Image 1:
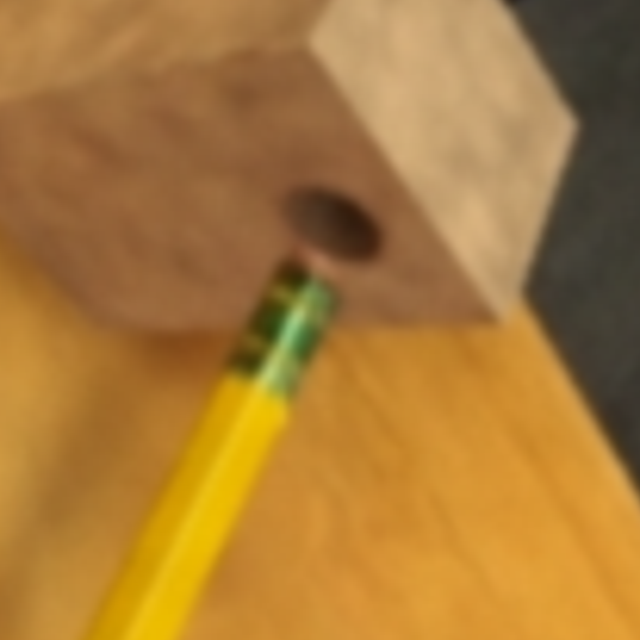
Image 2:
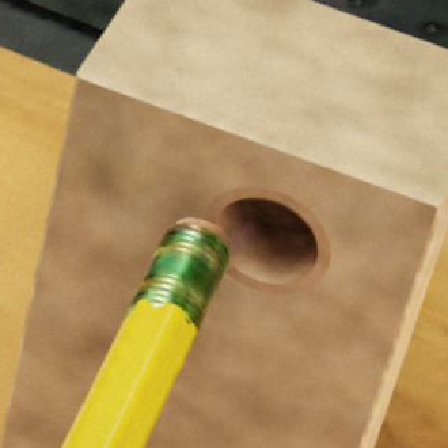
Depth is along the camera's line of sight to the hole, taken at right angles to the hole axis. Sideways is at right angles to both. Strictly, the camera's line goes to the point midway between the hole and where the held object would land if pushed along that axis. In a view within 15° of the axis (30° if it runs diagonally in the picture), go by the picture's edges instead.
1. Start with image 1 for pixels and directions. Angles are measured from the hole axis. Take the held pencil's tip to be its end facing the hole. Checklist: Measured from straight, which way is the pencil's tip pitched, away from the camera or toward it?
The tip is pitched 4° toward the camera.
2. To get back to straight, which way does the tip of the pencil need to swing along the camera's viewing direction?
Away from the camera
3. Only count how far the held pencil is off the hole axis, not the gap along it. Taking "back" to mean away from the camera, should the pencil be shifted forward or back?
back
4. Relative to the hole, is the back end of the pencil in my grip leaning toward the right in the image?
No
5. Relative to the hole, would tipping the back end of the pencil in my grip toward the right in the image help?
Yes
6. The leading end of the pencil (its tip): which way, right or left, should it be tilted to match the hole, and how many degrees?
Left, 2°
